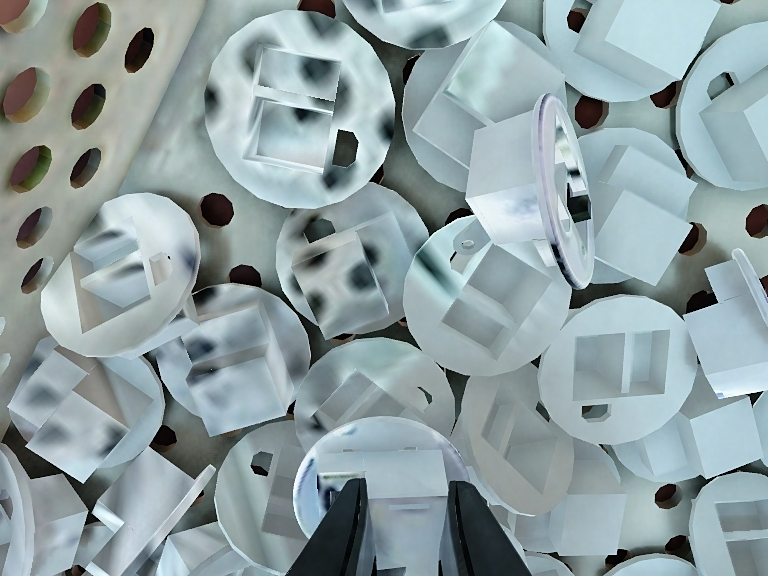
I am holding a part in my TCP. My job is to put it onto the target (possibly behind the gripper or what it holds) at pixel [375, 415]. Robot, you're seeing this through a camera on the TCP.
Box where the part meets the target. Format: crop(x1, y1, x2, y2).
crop(240, 236, 580, 576)
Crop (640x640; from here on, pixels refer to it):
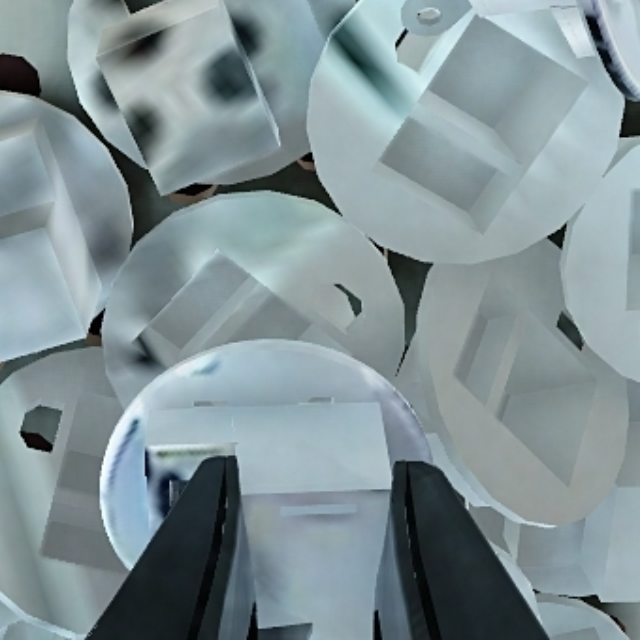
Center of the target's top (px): (254, 338)
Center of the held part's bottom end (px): (267, 478)
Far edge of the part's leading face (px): (280, 612)
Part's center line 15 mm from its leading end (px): (273, 584)
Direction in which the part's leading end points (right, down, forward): [-0.03, -0.27, 0.96]
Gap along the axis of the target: 11 mm
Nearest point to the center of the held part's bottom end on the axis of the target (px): (259, 392)
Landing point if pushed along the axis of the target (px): (262, 418)
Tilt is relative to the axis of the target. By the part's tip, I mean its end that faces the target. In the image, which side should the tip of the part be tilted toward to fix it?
Left
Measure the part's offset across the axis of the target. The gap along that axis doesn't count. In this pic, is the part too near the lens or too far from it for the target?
Too far
